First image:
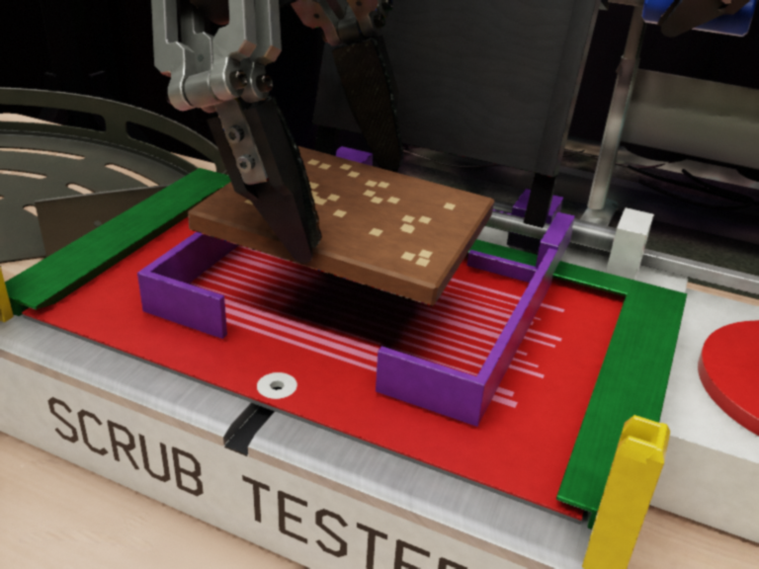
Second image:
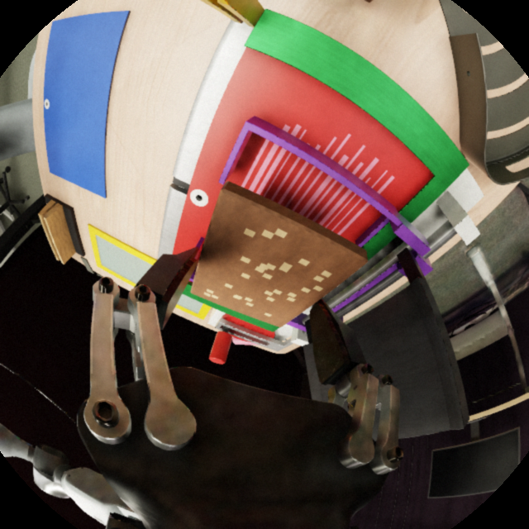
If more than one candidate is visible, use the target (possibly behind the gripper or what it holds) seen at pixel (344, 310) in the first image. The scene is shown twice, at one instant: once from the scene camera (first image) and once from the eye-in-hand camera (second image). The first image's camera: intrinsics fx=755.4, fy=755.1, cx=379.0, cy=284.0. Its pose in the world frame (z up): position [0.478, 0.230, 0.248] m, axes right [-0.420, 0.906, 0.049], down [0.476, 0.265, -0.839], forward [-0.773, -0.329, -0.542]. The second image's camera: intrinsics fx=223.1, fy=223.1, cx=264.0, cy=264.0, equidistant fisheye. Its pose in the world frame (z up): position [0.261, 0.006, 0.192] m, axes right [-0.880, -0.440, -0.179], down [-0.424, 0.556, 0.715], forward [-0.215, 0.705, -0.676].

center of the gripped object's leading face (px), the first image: (348, 223)
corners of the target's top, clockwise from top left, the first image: (36, 318), (222, 195), (624, 304), (554, 510)
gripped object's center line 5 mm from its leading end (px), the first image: (349, 212)
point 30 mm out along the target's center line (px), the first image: (345, 251)
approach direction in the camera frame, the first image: [-0.05, 0.84, 0.54]
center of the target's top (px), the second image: (265, 230)
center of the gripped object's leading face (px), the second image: (263, 270)
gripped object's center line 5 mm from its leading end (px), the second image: (262, 276)
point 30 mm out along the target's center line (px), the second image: (257, 257)
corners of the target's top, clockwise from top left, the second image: (246, 46), (432, 172), (273, 317), (168, 270)
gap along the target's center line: 40 mm
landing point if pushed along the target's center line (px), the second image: (273, 232)
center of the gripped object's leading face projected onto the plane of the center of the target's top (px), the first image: (346, 303)
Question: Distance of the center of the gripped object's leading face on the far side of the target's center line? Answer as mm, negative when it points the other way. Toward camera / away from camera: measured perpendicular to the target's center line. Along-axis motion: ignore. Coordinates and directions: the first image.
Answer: 6
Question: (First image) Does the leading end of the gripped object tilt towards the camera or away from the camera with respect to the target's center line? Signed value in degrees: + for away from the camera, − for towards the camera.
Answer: 1
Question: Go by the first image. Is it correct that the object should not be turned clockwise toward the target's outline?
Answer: No
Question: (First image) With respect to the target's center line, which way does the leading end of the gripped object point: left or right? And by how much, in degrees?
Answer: left, 3°
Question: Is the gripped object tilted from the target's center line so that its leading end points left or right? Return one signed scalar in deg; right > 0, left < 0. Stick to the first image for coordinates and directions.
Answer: -3
